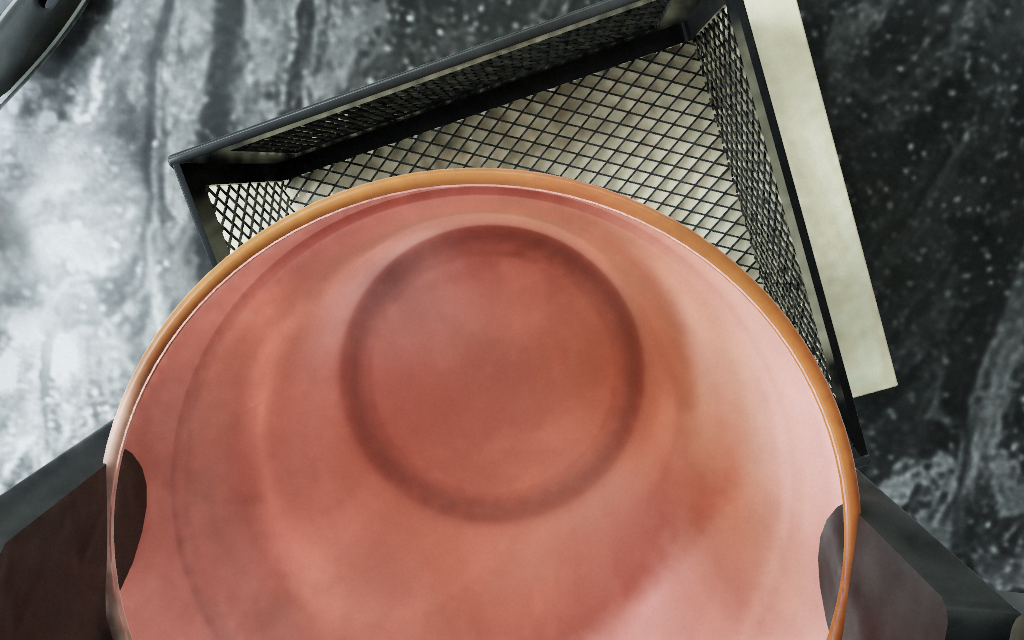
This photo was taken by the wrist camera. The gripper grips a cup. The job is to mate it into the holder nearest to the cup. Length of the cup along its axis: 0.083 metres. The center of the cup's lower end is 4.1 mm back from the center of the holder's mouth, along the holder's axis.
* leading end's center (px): (492, 374)
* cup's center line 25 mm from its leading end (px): (489, 407)
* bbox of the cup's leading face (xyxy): [345, 228, 637, 513]
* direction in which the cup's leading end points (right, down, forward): [0.00, -0.15, 0.99]
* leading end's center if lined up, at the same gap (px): (519, 313)
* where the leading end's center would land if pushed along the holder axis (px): (494, 369)
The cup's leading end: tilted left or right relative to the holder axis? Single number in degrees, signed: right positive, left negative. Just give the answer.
-4
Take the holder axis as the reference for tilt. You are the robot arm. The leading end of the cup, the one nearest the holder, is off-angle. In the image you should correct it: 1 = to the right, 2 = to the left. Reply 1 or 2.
1
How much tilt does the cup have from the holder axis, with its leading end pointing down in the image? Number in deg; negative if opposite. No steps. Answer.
1
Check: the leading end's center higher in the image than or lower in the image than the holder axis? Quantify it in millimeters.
11.8 mm lower
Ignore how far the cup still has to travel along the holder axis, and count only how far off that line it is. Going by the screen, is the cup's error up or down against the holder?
The error is down on the screen.
